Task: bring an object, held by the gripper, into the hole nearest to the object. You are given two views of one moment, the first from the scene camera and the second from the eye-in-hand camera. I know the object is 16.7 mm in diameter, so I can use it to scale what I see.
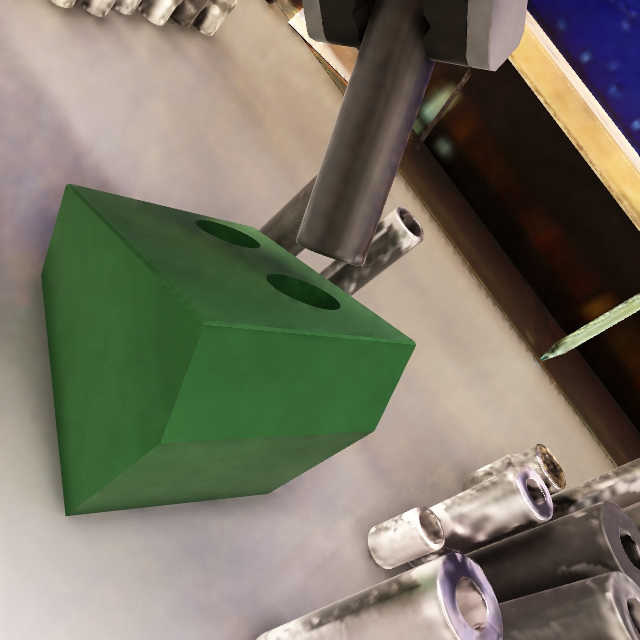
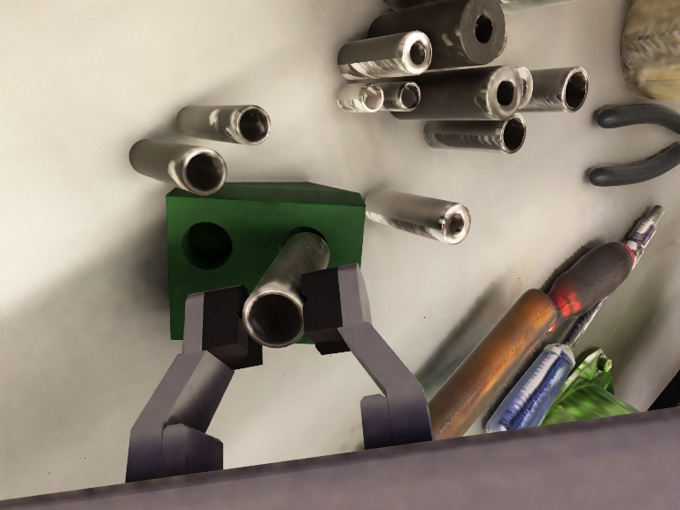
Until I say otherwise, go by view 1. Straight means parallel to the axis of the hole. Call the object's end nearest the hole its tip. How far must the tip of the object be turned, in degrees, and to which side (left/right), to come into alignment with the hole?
4 degrees, left
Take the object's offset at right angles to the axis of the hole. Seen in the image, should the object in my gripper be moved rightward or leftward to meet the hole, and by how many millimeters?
Leftward, 2 mm
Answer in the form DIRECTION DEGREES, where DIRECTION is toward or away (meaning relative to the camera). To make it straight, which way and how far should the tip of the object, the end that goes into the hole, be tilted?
away 7
